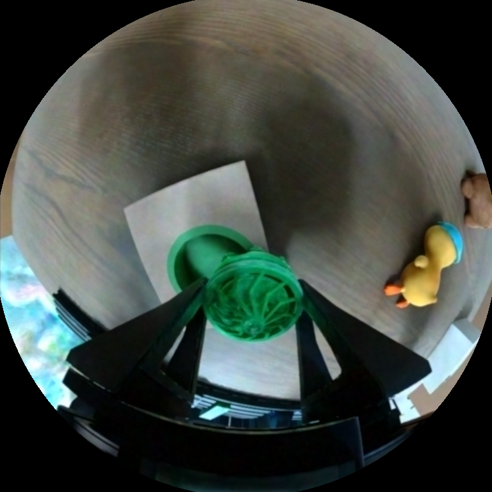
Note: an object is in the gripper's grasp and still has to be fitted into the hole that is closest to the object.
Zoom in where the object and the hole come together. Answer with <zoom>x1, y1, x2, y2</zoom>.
<zoom>130, 160, 390, 420</zoom>
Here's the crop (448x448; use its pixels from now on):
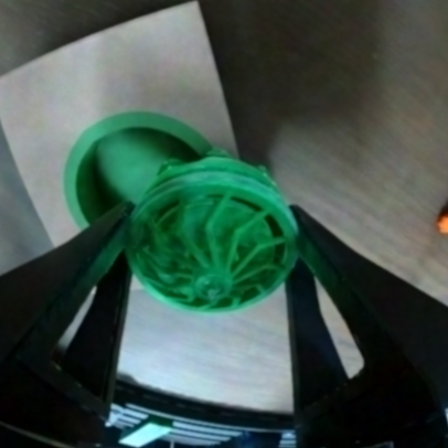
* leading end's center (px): x=211, y=214
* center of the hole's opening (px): x=142, y=198
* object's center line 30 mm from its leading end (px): x=211, y=274
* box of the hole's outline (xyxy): [75, 126, 216, 257]
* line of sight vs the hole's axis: 29°
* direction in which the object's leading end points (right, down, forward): [0.03, -0.33, 0.94]
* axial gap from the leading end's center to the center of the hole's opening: 1.9 mm
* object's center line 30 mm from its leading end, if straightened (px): x=211, y=270
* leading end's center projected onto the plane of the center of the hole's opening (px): x=211, y=212
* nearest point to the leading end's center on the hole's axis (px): x=141, y=200
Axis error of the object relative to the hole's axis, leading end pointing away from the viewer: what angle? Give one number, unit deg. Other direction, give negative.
-3
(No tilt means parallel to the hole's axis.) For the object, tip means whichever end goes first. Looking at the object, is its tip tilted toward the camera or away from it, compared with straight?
toward
